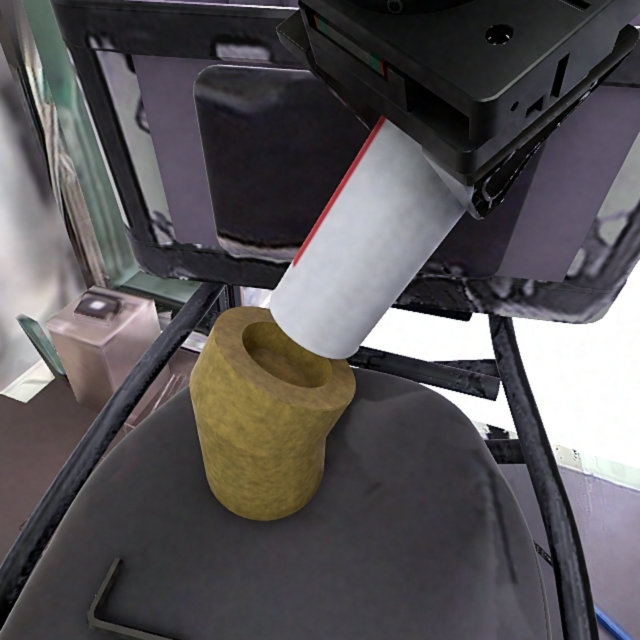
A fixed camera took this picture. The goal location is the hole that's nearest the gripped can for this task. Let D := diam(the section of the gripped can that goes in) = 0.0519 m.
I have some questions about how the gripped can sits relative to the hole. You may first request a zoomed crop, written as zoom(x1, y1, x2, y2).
zoom(180, 90, 510, 420)
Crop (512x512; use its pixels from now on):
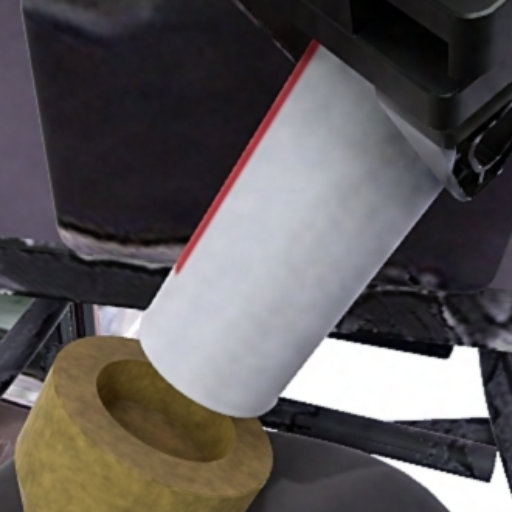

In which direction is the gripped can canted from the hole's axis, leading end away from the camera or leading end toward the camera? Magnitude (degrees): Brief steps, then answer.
Leading end at (208, 359)
50 mm back along its center line: (293, 238)
If it were straight, that would be at (284, 229)
The difference has a component of 3.0 px toward the camera
At about 0.85 px/mm, that's 3.0 / 0.85 = 3.5 mm
Its back end leans asin(3.5 / 50) = 4° that way, so its leading end points away from the camera
Answer: away, 4 deg

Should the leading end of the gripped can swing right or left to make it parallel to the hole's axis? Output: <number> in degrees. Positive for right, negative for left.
4
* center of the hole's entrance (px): (168, 407)
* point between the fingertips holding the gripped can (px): (403, 128)
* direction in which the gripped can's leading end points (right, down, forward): [-0.50, 0.72, 0.48]
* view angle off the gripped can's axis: 60 deg
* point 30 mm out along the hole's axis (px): (208, 338)
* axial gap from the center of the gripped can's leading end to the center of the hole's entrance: 24.3 mm
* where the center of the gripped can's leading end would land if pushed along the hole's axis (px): (176, 415)
